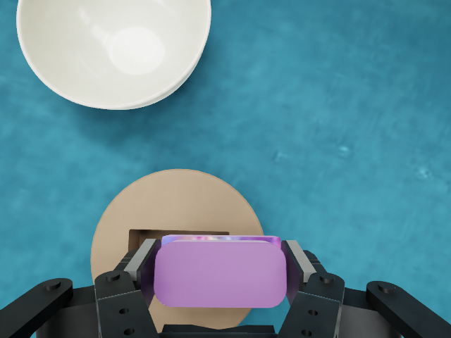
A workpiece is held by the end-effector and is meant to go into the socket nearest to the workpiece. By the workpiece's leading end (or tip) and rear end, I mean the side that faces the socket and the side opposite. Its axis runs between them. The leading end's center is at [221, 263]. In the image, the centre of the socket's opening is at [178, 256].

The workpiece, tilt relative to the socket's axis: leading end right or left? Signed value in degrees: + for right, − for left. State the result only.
-0.8
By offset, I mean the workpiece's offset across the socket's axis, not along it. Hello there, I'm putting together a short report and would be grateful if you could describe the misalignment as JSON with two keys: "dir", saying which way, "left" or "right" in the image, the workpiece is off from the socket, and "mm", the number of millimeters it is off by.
{"dir": "right", "mm": 27}
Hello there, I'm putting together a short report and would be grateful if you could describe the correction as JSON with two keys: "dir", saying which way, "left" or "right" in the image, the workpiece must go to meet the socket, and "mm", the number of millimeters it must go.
{"dir": "left", "mm": 27}
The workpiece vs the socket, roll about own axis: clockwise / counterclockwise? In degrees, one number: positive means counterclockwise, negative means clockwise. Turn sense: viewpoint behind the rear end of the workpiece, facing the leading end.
0.9
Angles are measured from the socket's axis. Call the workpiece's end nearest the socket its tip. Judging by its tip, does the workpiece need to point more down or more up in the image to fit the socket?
up
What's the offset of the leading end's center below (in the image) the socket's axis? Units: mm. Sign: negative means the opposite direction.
1
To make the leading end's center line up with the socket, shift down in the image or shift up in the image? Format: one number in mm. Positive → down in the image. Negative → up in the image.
-1
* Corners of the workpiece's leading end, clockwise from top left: [168, 234], [275, 235], [276, 292], [165, 291]
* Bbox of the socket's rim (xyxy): [126, 229, 229, 285]
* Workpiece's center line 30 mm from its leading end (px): [220, 270]
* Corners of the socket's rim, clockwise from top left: [129, 229], [229, 231], [228, 285], [126, 282]
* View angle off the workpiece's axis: 6.7°
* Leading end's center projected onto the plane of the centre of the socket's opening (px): [221, 258]
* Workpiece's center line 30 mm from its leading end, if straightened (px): [219, 277]
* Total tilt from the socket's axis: 5.5°
